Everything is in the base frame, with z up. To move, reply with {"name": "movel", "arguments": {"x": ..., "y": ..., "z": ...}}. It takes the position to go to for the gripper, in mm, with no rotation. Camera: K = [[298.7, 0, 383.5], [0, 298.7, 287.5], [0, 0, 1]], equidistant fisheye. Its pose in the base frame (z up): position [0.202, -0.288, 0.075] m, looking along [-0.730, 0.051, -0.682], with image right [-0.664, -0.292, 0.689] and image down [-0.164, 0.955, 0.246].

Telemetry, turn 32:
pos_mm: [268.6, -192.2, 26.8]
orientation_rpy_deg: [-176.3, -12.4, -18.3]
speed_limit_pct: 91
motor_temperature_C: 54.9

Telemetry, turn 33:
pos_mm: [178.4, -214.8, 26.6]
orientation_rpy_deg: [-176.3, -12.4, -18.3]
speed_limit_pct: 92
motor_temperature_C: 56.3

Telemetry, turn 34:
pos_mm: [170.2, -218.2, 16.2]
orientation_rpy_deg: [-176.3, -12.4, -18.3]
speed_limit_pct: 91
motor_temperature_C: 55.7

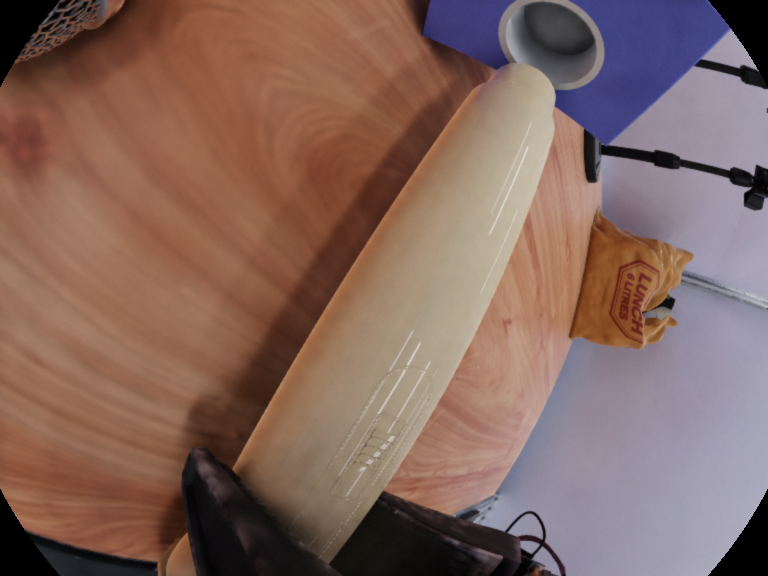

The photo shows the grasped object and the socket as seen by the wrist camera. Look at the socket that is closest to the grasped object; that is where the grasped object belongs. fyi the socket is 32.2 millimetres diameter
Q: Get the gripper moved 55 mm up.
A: {"name": "movel", "arguments": {"x": 170.2, "y": -218.2, "z": 71.2}}
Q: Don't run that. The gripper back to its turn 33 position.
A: {"name": "movel", "arguments": {"x": 178.4, "y": -214.8, "z": 26.6}}
